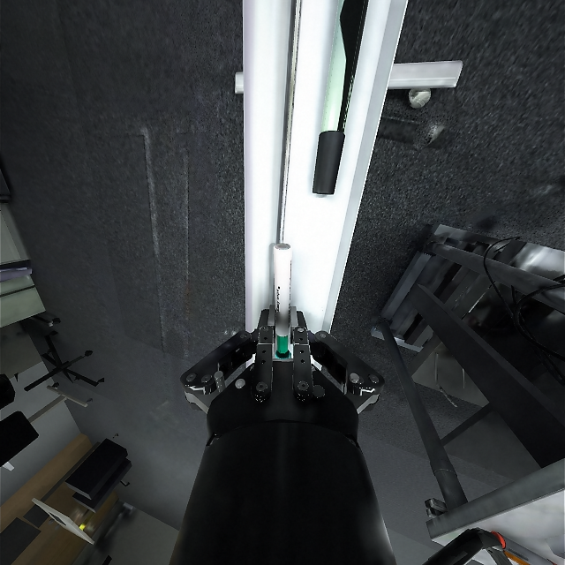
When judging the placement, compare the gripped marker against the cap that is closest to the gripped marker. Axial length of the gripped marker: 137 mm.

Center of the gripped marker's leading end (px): (282, 348)
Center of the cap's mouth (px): (282, 353)
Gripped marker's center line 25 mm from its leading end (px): (282, 335)
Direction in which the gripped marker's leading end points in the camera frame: [0.00, 0.84, 0.54]
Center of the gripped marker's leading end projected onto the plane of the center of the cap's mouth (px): (282, 350)
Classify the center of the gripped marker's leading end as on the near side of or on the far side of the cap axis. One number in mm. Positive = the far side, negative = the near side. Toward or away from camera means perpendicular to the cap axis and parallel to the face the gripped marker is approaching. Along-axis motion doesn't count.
4.0
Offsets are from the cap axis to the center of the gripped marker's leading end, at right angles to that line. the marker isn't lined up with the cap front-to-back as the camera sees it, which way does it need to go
forward, toward the camera
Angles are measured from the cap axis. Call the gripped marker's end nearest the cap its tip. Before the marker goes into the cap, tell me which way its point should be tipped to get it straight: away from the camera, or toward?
Toward
